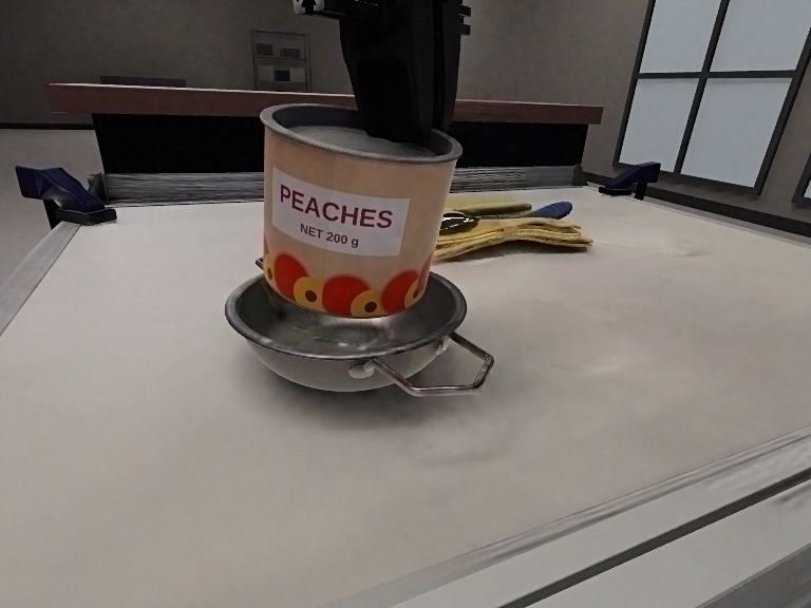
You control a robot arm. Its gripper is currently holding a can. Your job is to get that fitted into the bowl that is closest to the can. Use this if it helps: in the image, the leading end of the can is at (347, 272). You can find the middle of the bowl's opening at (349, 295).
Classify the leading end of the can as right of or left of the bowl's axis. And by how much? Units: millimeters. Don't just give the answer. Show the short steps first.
Lower end at (347, 272), bowl at (349, 295)
Gap along the axis ≈ 13.3 mm
Pushed straight in, it lands at (347, 302)
Its miss has a component of 2.1 px left
Scale that way ≈ 2.43 px/mm
Offset = 2.1 / 2.43 = 0.9 mm
Final answer: left, 0.9 mm
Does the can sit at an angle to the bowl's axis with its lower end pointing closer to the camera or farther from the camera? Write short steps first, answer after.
If it were straight, the can would be seen about 69° from end-on
It's seen about 60° from end-on
Its back end leans 69 - 60 = 9° closer to the camera, so its lower end points farther from the camera
Final answer: farther
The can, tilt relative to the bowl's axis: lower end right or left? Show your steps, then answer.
Lower end at (347, 272)
50 mm back along its center line: (363, 144)
If it were straight, that would be at (345, 138)
The difference has a component of 18.0 px right
At about 2.92 px/mm, that's 18.0 / 2.92 = 6.2 mm
Its back end leans asin(6.2 / 50) = 7° that way, so its lower end points left
Final answer: left
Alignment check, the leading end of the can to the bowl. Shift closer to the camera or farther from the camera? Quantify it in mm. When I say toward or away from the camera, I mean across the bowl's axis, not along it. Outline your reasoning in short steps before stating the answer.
Lower end at (347, 272), bowl at (349, 295)
Gap along the axis ≈ 13.3 mm
Pushed straight in, it lands at (347, 302)
Its miss has a component of 6.9 px closer to the camera
Scale that way ≈ 0.99 px/mm
Offset = 6.9 / 0.99 = 7.0 mm
Final answer: farther, 7.0 mm
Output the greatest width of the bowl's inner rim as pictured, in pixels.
218 px
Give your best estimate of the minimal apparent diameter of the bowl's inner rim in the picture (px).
91 px
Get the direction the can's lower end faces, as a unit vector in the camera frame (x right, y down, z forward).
[-0.18, 0.83, 0.53]
